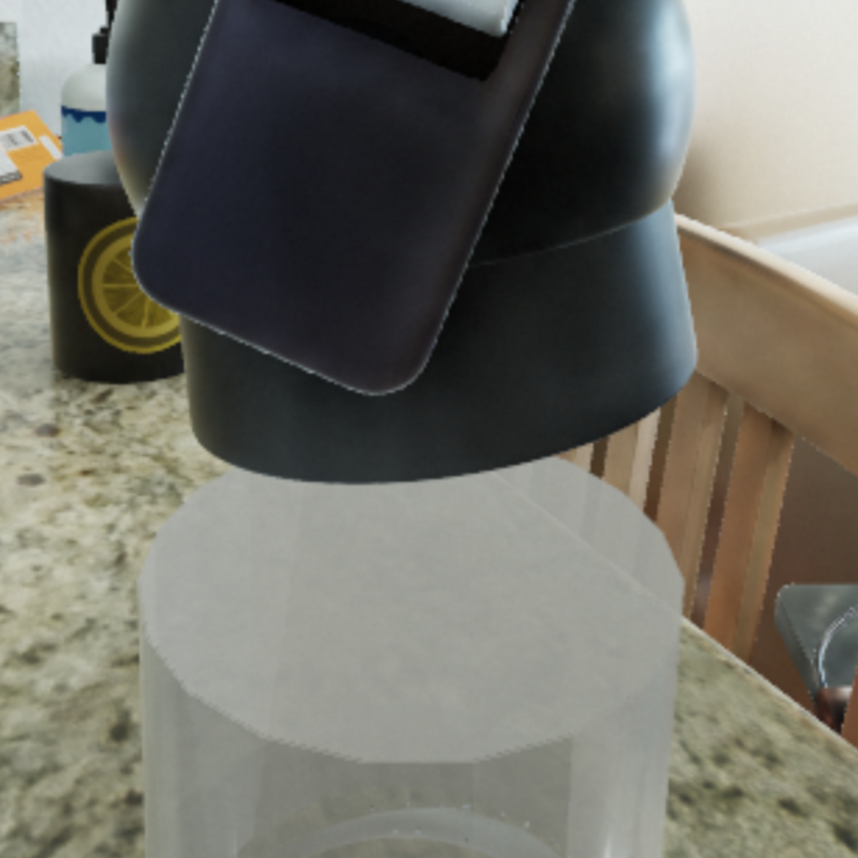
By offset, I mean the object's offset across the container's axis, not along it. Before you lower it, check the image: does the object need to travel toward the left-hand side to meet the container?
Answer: Yes
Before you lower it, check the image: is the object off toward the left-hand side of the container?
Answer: No
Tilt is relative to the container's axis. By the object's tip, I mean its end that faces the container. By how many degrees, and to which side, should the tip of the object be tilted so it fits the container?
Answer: 10° to the left
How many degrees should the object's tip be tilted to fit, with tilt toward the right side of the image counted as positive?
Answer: -10°
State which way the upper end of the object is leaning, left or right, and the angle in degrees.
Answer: Left, 10 degrees
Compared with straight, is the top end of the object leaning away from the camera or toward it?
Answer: Away
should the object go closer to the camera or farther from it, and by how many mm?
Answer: closer to the camera, 19.4 mm
